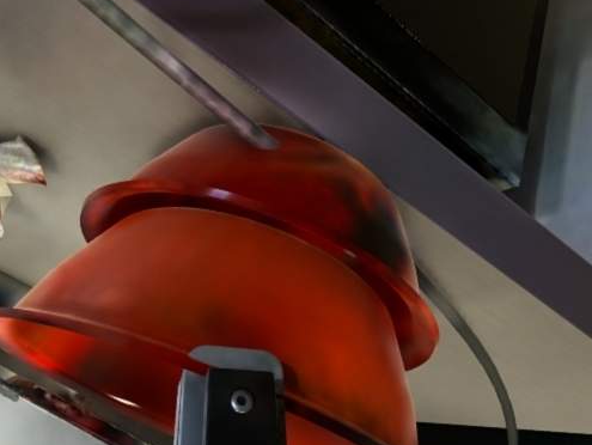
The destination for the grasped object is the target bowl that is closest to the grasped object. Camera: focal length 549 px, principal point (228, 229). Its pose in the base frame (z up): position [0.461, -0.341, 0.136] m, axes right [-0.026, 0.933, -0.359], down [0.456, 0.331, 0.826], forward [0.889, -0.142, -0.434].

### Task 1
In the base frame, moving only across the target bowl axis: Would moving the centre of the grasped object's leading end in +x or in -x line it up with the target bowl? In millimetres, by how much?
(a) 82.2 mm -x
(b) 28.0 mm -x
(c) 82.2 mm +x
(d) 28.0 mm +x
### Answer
d
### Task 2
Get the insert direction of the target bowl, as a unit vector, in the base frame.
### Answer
[0.00, 0.00, -1.00]
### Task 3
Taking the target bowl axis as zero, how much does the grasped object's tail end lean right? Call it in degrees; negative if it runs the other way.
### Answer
0.9
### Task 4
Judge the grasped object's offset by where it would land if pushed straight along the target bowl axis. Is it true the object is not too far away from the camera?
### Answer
Yes
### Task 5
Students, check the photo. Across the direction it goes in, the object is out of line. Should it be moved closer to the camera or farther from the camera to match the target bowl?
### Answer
Farther
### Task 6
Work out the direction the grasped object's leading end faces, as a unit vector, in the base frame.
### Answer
[0.00, -0.02, -1.00]
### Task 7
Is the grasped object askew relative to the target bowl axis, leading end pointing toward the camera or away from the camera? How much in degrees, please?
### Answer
Away, 0.2 degrees
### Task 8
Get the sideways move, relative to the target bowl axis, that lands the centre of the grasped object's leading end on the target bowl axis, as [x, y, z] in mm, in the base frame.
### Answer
[28.0, -1.4, 0.0]
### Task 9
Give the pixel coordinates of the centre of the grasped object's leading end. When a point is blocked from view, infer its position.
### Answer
(250, 281)
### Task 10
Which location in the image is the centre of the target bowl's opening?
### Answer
(246, 297)
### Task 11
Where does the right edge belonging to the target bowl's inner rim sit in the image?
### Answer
(412, 364)
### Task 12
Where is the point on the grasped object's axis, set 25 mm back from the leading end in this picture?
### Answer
(227, 341)
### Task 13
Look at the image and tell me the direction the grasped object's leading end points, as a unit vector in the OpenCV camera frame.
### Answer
[0.34, -0.83, 0.44]
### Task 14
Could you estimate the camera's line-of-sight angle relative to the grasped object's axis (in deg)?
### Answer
68.2 degrees
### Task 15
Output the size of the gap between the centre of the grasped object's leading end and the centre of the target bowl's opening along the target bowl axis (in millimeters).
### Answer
3.9 mm
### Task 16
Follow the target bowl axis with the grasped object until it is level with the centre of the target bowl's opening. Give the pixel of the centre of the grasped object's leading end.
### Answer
(253, 273)
